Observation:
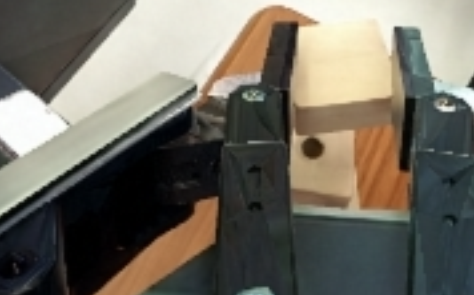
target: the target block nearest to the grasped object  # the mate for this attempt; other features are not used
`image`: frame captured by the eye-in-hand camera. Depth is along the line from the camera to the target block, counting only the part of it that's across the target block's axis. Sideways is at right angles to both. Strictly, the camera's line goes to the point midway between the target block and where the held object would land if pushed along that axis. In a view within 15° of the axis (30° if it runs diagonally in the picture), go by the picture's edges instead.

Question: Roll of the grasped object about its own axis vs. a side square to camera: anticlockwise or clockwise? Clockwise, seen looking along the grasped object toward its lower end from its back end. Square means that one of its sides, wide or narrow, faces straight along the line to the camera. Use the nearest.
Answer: Anticlockwise

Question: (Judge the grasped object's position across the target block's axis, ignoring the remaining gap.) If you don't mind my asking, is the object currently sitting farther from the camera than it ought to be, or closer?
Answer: farther

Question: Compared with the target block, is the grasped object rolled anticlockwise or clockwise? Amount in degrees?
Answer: 12° anticlockwise

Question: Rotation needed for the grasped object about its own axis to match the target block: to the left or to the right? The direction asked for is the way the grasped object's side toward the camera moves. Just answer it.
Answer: Left

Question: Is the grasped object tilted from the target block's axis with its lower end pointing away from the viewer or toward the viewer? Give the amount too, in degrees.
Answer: 0°

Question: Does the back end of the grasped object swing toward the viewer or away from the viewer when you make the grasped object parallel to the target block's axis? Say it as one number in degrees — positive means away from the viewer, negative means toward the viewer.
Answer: 0

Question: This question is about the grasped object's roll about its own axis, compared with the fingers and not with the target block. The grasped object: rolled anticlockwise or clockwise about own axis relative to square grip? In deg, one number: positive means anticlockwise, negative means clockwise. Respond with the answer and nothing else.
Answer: 12

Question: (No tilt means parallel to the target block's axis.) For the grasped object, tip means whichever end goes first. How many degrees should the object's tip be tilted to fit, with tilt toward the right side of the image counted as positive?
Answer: -11°
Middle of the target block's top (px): (312,147)
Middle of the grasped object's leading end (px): (336,90)
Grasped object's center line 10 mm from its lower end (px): (337,69)
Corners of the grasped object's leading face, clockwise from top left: (280,58), (373,47), (397,125), (294,138)
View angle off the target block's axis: 29°
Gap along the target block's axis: 35 mm
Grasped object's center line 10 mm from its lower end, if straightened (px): (344,72)
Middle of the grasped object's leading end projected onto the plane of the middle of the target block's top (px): (313,143)
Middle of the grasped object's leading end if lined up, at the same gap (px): (335,94)
